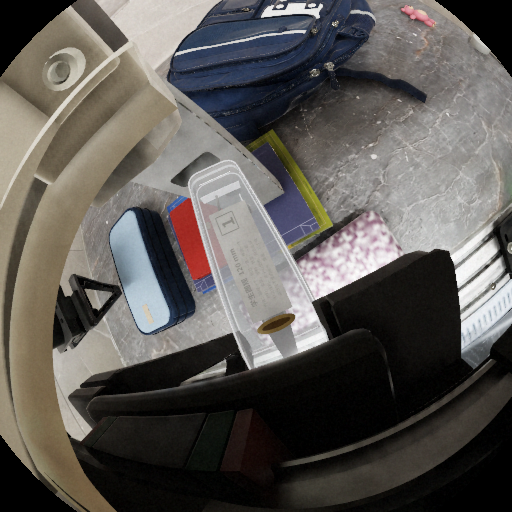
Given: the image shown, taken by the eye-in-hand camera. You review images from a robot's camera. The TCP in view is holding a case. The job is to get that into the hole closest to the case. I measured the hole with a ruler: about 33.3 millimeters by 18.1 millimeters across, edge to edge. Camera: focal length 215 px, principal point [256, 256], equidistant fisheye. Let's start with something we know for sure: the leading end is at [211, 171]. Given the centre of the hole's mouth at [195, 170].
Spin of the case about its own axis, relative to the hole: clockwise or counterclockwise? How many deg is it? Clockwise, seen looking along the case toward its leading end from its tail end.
Clockwise, 21°
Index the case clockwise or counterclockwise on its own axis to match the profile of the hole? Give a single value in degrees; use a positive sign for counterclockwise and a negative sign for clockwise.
21
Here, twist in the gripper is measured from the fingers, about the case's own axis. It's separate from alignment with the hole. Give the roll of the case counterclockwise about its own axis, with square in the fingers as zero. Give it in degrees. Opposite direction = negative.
-10
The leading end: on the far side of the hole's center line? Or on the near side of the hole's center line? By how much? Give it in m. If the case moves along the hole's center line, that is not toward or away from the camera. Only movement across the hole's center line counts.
Near side, 0.0082 m
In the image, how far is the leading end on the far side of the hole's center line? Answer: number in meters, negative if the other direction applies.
-0.0082
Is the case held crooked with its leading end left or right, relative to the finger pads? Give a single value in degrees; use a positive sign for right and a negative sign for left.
0
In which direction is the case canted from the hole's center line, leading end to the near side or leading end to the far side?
Far side
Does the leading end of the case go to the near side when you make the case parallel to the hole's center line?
Yes
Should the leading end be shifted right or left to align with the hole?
Left
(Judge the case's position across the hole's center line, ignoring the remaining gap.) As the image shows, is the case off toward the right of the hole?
Yes
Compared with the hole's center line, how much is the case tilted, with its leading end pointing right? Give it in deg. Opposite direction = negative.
1
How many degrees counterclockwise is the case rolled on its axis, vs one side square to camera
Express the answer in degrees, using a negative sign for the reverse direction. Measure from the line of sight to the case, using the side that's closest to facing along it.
2
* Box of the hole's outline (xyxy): [168, 150, 222, 188]
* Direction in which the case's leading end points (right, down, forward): [-0.40, -0.90, 0.18]
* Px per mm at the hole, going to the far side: 0.9
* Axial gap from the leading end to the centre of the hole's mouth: 0.0118 m
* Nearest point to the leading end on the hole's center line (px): [200, 184]
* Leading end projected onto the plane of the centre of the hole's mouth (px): [205, 158]
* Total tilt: 3°
